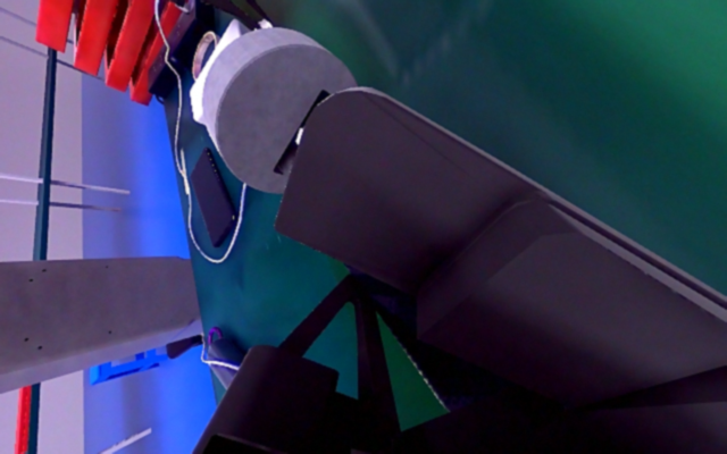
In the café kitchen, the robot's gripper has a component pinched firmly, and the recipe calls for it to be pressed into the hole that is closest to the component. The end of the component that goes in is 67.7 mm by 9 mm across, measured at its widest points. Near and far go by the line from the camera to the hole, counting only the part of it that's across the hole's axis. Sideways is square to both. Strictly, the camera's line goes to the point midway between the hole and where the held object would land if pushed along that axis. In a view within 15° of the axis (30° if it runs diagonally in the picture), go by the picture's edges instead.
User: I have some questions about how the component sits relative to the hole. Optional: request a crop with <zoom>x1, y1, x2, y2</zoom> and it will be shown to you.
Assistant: <zoom>190, 30, 390, 230</zoom>
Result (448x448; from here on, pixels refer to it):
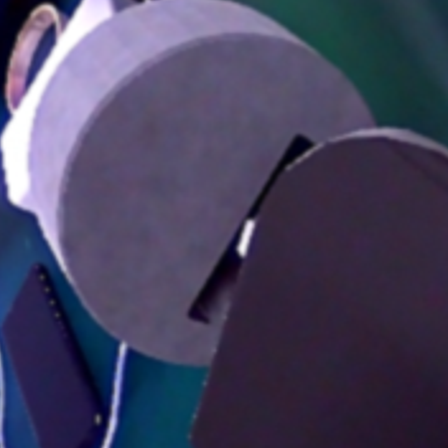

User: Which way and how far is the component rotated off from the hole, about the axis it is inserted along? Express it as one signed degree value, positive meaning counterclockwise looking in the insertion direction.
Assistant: +15°

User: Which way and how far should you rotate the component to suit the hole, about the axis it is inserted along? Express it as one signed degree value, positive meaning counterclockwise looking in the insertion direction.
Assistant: -15°

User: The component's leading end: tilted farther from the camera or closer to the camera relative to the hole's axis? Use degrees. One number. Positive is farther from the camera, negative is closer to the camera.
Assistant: +1

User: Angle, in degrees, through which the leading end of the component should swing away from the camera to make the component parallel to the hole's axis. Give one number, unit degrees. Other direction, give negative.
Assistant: -1

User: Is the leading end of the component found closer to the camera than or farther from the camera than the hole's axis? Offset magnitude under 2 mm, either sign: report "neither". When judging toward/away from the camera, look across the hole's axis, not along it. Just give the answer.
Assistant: closer

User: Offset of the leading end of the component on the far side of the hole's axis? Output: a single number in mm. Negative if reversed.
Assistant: -5

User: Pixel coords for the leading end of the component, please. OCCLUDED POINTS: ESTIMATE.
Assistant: (249, 235)

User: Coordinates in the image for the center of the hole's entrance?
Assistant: (250, 237)

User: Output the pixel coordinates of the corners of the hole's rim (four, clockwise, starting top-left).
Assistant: (298, 130), (323, 151), (211, 325), (184, 317)

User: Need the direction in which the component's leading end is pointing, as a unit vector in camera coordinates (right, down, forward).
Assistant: [-0.57, -0.70, 0.43]

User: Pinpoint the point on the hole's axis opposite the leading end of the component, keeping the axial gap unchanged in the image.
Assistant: (257, 245)

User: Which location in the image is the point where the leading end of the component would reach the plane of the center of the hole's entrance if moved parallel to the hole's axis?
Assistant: (242, 227)
